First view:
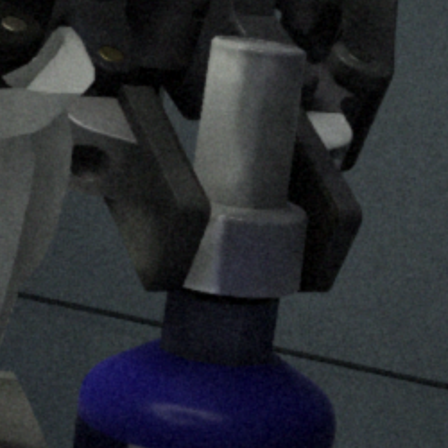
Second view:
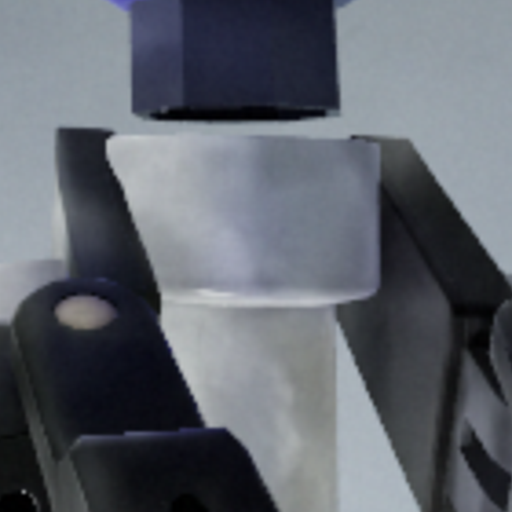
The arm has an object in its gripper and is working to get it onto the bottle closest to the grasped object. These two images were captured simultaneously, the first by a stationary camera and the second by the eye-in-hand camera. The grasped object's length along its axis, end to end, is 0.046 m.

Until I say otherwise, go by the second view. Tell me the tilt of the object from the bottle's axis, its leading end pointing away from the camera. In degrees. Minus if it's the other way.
-2

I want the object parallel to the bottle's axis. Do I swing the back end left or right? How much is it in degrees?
right, 1 deg
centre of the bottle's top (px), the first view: (224, 292)
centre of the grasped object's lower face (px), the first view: (226, 278)
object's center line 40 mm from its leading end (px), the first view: (255, 76)
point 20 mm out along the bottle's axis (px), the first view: (239, 192)
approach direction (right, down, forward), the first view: [-0.16, 0.97, 0.16]
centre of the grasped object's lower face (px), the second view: (240, 140)
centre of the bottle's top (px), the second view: (237, 114)
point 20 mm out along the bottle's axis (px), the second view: (245, 311)
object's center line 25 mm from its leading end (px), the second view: (244, 391)
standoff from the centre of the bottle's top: 2.7 mm
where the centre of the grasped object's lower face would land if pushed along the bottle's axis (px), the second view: (239, 114)
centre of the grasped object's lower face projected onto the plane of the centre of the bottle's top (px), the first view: (224, 292)

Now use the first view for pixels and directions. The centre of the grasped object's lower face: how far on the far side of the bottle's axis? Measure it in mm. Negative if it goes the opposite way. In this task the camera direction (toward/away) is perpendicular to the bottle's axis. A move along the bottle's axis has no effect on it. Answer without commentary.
+0.3
